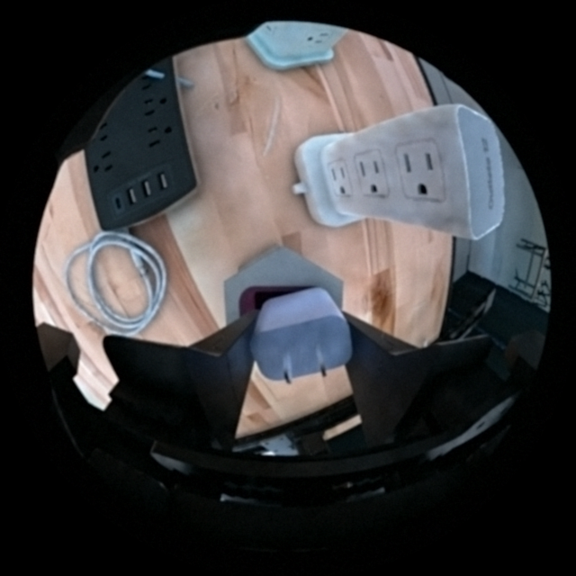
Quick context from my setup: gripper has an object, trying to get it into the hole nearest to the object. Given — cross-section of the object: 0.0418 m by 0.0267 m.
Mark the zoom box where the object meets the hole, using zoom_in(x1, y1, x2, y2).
zoom_in(220, 250, 380, 410)
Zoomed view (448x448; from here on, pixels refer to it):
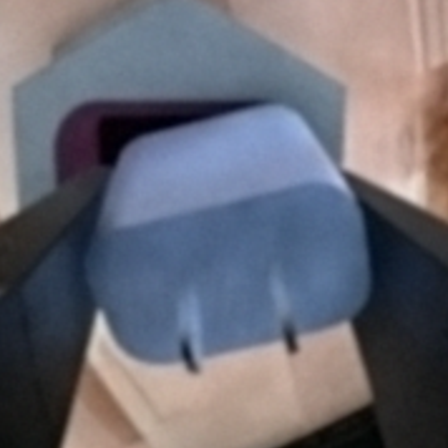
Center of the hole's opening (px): [178, 183]
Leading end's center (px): [218, 177]
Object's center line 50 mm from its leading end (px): [235, 311]
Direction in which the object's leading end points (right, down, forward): [0.00, -0.25, 0.97]
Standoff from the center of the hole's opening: 2.1 mm
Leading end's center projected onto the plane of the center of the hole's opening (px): [218, 175]
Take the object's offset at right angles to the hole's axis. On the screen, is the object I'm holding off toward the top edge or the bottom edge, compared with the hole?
top
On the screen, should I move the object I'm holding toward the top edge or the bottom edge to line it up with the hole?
bottom
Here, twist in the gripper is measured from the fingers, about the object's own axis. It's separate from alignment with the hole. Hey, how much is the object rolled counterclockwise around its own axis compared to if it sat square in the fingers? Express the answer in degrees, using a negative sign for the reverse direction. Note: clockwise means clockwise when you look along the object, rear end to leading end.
16
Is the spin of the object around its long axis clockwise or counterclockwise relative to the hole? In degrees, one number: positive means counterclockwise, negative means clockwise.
15
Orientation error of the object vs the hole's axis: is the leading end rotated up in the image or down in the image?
Up
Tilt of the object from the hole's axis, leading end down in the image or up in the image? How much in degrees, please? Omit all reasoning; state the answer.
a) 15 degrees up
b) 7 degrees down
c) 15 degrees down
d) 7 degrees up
d
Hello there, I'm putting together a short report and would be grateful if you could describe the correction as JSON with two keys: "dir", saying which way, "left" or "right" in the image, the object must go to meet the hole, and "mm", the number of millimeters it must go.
{"dir": "left", "mm": 8.8}
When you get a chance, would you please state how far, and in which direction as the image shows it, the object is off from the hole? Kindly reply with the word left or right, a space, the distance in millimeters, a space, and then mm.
right 8.8 mm
